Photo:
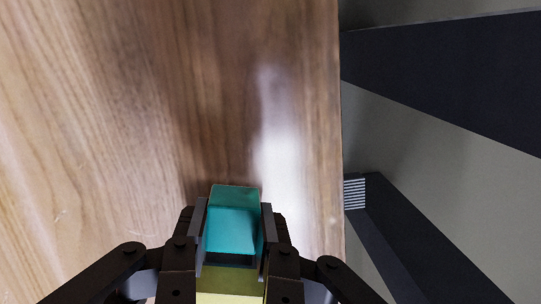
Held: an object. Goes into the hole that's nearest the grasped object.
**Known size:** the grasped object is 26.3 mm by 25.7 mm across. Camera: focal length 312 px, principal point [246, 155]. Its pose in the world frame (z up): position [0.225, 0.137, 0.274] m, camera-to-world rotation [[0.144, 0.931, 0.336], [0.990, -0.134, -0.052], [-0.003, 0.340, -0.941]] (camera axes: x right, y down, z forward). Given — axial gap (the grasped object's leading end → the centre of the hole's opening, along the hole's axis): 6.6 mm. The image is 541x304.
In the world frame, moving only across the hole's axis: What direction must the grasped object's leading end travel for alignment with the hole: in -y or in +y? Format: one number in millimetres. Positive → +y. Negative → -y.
0.0
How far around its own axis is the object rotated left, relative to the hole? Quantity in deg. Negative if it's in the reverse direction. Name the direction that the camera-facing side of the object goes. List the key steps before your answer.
Across its leading end, its midline runs from [207, 237] to [254, 241]
Matched to the hole, that would run from [207, 237] to [254, 241]
So it's rolled about 0°
Final answer: 0
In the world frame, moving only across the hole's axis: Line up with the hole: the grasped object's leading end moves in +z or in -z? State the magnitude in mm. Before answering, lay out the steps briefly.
Move right ≈ -0.3 mm, along [0.24, 0.97, 0.00]
Move away from the camera ≈ 2.8 mm, along [-0.35, 0.09, -0.93]
z: -0.3 × 0.0 + 2.8 × -0.93 = -2.6 mm
Final answer: -z, 2.6 mm
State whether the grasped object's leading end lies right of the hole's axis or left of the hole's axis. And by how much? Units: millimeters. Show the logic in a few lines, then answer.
Leading end at [231, 239], hole at [230, 241]
Gap along the axis ≈ 6.6 mm
Pushed straight in, it lands at [230, 246]
Its miss has a component of 0.5 px right
Scale that way ≈ 1.77 px/mm
Offset = 0.5 / 1.77 = 0.3 mm
Final answer: right, 0.3 mm
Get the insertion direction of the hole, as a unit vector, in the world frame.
[0.91, -0.22, -0.36]
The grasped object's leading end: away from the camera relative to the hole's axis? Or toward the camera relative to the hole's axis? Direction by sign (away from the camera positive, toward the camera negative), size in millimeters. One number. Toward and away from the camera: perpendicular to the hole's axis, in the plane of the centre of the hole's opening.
-2.8
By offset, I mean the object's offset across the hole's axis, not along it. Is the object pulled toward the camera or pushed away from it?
pulled
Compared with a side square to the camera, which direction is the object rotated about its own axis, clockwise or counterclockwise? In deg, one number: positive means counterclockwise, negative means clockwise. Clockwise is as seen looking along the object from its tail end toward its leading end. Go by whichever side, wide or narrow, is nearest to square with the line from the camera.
1
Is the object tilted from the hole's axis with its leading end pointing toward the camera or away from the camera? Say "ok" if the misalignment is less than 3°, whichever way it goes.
toward
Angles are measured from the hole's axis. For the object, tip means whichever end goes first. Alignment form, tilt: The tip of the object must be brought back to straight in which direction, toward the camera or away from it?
The tip must be brought back 22° away from the camera.
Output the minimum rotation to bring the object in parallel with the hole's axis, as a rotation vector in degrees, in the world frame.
[5, 21, 0]
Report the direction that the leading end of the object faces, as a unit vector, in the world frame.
[0.97, -0.24, 0.01]
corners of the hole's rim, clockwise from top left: [208, 220], [255, 224], [254, 265], [202, 261]
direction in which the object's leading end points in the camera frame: [-0.09, 0.94, 0.33]
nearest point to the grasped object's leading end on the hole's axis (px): [231, 235]
